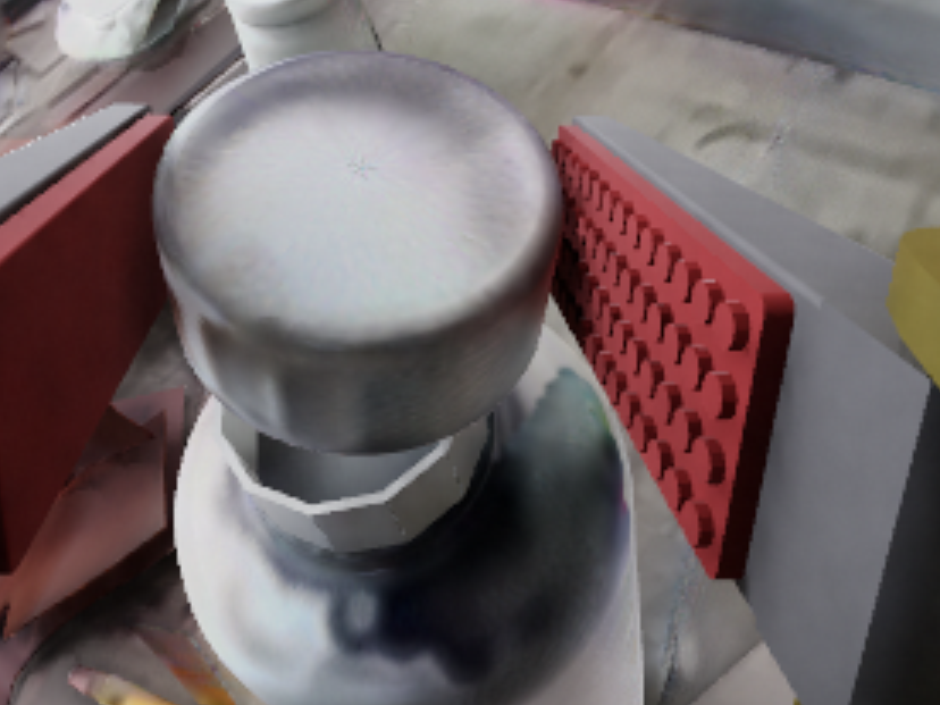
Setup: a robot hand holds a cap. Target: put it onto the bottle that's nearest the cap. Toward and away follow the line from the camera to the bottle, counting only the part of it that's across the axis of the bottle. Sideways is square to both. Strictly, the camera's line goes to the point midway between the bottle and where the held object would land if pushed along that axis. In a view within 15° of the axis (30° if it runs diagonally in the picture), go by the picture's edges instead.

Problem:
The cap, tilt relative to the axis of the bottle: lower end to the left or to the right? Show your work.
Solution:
Lower end at (360, 286)
20 mm back along its center line: (363, 183)
If it were straight, that would be at (318, 186)
The difference has a component of 41.7 px to the right
At about 8.71 px/mm, that's 41.7 / 8.71 = 4.8 mm
Its upper end leans asin(4.8 / 20) = 14° that way, so its lower end points to the left
Answer: left
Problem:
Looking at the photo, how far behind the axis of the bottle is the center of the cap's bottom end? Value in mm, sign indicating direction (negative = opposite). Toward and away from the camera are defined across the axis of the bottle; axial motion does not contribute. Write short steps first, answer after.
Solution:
Lower end at (360, 286), bottle at (338, 380)
Gap along the axis ≈ 23.6 mm
Pushed straight on, it lands at (398, 374)
Its miss has a component of 21.7 px toward the viewer
Scale that way ≈ 5.52 px/mm
Offset = 21.7 / 5.52 = 3.9 mm
Answer: -3.9
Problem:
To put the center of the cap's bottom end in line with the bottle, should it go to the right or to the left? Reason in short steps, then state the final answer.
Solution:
Lower end at (360, 286), bottle at (338, 380)
Gap along the axis ≈ 23.6 mm
Pushed straight on, it lands at (398, 374)
Its miss has a component of 56.4 px to the right
Scale that way ≈ 6.51 px/mm
Offset = 56.4 / 6.51 = 8.7 mm
Answer: left
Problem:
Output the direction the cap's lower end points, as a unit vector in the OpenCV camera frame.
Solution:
[-0.03, 0.65, 0.76]
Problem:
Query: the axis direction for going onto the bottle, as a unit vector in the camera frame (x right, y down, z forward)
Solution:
[0.23, 0.64, 0.74]
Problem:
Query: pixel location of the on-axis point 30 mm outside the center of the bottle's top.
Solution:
(277, 266)
